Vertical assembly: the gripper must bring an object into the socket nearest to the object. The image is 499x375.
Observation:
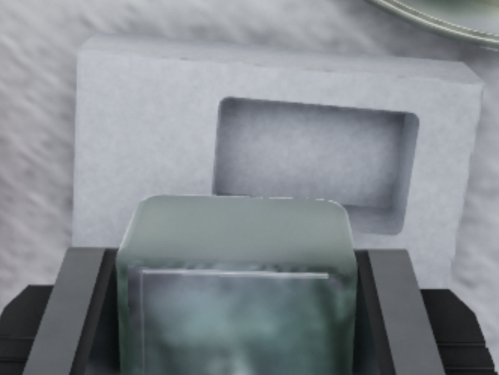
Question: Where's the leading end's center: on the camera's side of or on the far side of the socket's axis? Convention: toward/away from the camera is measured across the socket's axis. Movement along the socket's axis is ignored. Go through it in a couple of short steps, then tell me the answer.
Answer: Leading end at (240, 249), socket at (311, 167)
Gap along the axis ≈ 33.7 mm
Pushed straight in, it lands at (246, 179)
Its miss has a component of 9.7 px away from the camera
Scale that way ≈ 5.06 px/mm
Offset = 9.7 / 5.06 = 1.9 mm
=> far side

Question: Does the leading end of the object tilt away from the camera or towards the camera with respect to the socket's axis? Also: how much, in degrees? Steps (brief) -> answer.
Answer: If it were straight, the object would be seen about 23° from end-on
It's seen about 24° from end-on
Its tail end leans 24 - 23 = 1° away from the camera, so its leading end points towards the camera
=> towards, 1°

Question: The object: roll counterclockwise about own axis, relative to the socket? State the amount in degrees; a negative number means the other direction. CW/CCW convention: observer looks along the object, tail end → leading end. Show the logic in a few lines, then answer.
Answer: Across its leading end, its midline runs from (147, 246) to (335, 253)
Matched to the socket, that would run from (147, 240) to (335, 259)
So it's rolled about 4° counterclockwise
=> 4
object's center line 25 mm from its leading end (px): (233, 331)
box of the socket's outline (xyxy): [209, 95, 421, 236]
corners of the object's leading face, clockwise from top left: (146, 190), (339, 196), (332, 307), (148, 299)
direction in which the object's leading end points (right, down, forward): [0.10, -0.32, 0.94]
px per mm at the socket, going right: 5.4
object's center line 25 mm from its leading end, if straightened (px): (234, 328)
